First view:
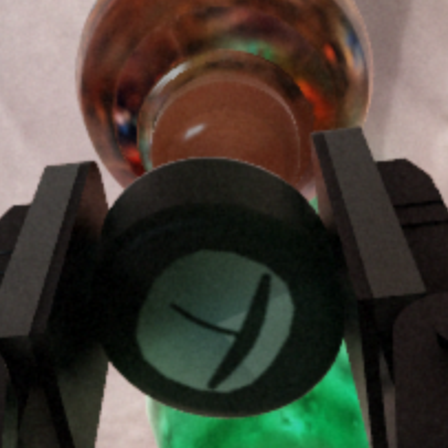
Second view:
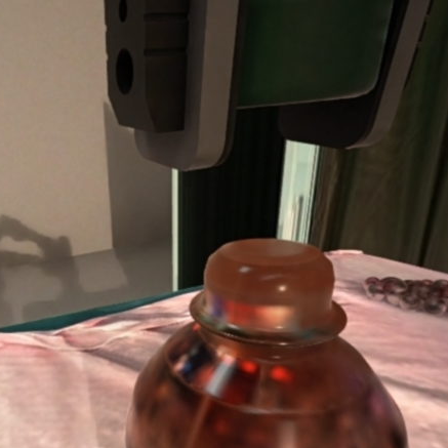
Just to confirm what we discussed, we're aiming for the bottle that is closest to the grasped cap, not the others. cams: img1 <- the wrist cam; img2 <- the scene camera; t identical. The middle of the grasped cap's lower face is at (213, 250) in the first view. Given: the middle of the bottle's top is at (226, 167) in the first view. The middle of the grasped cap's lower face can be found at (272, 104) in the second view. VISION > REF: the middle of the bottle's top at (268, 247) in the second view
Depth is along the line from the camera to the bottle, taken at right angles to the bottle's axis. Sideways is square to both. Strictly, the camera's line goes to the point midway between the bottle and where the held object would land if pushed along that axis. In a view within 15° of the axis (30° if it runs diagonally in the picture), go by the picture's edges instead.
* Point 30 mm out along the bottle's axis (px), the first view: (230, 257)
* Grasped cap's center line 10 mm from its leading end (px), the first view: (213, 294)
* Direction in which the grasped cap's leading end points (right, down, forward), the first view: [0.07, -0.29, 0.95]
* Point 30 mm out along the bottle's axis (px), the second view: (282, 88)
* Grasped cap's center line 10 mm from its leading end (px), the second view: (278, 40)
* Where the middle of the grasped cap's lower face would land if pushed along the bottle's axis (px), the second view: (260, 249)
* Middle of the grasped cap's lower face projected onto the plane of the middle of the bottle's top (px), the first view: (212, 170)
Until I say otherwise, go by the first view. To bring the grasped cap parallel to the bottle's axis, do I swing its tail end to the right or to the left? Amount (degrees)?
1.0° right
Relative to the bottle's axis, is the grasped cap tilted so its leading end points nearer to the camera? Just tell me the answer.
Yes
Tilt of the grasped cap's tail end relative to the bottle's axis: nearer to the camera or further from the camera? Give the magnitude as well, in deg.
3.5° further
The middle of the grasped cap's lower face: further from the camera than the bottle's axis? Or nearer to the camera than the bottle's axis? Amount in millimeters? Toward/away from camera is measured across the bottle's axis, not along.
0.5 mm further
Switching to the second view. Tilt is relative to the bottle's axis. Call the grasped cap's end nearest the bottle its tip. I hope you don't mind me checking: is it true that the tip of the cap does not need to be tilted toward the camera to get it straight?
No
